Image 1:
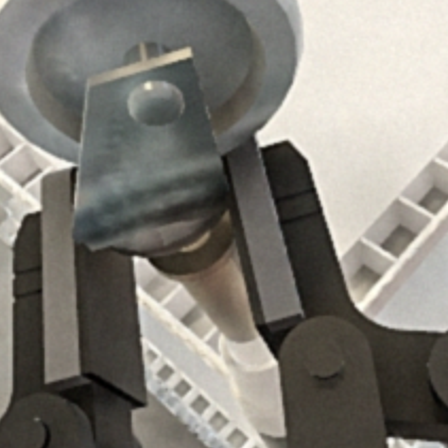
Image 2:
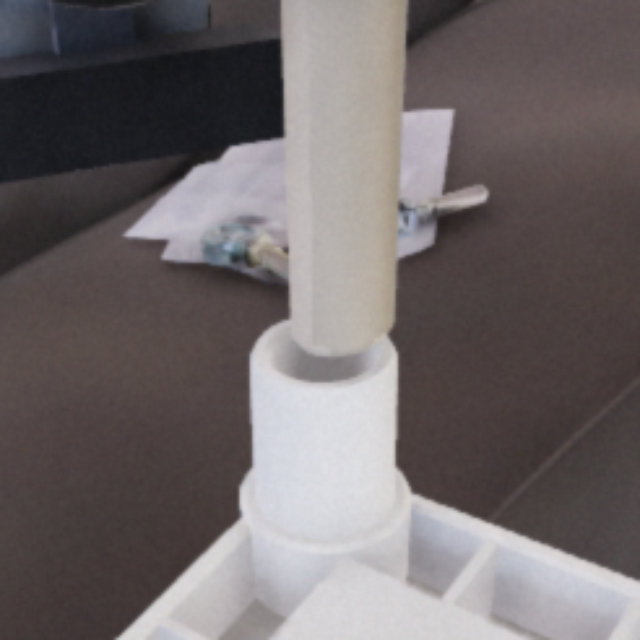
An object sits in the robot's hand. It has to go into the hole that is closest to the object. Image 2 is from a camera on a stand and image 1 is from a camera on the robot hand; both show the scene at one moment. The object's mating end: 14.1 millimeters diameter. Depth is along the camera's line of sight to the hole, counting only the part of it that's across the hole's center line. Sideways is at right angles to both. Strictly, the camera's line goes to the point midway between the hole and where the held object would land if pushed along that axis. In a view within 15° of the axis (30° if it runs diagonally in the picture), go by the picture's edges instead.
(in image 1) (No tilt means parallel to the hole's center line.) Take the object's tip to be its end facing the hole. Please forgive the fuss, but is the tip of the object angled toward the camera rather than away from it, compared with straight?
No
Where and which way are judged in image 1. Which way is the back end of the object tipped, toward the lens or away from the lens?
Toward the lens
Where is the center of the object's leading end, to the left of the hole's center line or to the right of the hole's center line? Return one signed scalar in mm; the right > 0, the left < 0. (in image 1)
-1
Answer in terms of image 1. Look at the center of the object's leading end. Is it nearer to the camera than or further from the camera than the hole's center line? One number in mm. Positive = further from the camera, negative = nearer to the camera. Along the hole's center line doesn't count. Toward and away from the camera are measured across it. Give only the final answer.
+4
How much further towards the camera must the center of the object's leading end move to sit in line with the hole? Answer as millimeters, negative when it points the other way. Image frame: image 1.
+4
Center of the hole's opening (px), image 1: (255, 337)
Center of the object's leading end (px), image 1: (246, 321)
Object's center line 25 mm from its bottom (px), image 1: (226, 285)
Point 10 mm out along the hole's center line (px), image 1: (248, 320)
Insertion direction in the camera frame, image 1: [0.14, 0.55, 0.82]
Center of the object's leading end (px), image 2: (341, 342)
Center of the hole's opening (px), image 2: (322, 349)
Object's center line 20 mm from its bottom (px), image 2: (336, 198)
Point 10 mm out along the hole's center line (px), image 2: (322, 286)
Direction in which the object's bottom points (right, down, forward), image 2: [0.13, 0.86, 0.49]
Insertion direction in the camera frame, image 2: [0.11, 0.80, 0.60]
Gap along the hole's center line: 3 mm
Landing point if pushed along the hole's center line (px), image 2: (341, 360)
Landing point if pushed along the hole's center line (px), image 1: (248, 326)
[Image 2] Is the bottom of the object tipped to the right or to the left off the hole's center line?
Right
